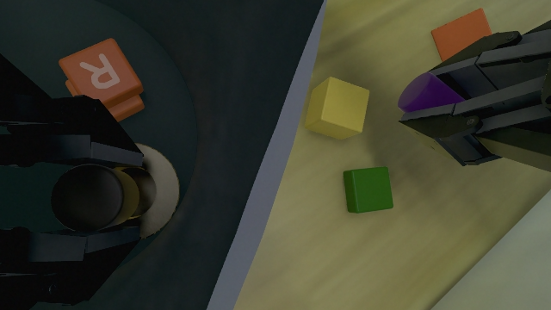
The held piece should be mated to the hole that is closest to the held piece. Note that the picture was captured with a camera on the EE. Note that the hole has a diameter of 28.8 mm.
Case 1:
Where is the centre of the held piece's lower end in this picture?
[110, 197]
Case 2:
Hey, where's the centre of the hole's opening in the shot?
[127, 191]
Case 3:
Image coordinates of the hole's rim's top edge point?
[129, 164]
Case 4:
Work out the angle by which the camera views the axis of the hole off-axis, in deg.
7°
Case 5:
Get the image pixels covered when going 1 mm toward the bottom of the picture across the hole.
1.9
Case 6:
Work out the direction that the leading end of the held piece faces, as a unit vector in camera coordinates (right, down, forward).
[-0.19, 0.12, 0.97]
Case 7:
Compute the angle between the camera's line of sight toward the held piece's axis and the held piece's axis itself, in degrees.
15°
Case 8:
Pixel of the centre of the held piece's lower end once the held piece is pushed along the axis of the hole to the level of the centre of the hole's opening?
[113, 197]
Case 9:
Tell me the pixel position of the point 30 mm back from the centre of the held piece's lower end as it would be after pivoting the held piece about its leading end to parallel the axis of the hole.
[97, 198]
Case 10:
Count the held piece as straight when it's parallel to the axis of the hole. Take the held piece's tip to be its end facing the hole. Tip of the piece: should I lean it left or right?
Left.
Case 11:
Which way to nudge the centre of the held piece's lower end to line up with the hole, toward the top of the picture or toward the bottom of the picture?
Up
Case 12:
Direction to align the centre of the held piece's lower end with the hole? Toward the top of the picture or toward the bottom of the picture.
Up
